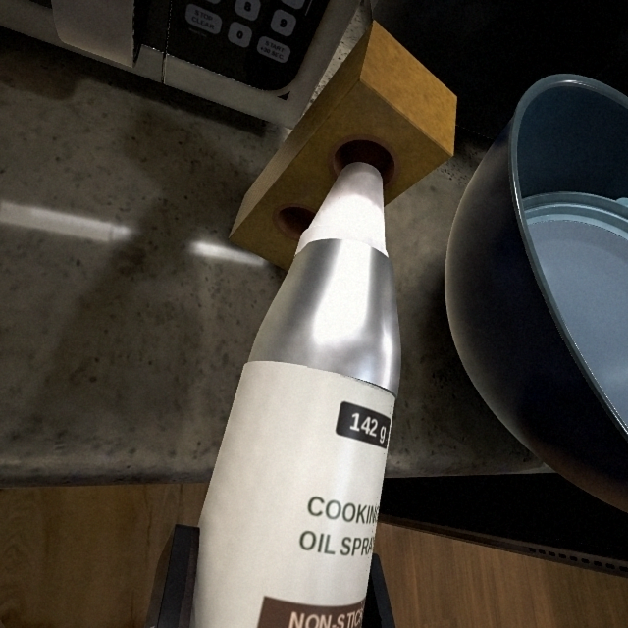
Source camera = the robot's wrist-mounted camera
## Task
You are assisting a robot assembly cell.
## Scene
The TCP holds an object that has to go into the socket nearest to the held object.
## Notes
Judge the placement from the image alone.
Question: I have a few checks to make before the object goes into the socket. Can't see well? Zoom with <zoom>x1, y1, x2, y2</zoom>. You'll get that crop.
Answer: <zoom>210, 90, 450, 330</zoom>
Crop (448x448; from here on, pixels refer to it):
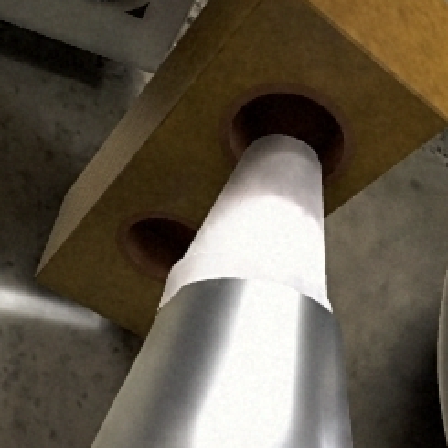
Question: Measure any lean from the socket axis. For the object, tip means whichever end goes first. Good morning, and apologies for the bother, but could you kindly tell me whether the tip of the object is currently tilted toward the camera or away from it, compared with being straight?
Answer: Toward
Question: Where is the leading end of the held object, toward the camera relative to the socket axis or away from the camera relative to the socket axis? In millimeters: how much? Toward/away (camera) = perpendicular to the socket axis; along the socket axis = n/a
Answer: toward, 1.9 mm
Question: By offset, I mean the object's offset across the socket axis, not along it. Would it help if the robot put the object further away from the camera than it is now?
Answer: Yes
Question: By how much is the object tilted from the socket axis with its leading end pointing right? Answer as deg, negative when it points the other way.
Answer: 0.6
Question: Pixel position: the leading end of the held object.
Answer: [283, 155]
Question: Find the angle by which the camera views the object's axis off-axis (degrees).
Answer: 49.4°
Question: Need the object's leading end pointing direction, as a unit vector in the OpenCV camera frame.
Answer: [0.22, -0.92, 0.34]
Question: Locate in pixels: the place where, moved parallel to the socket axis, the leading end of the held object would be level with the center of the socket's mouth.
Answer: [287, 136]
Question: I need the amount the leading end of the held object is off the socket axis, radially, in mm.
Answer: 1.9 mm
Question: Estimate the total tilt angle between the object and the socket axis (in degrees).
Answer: 6.7°
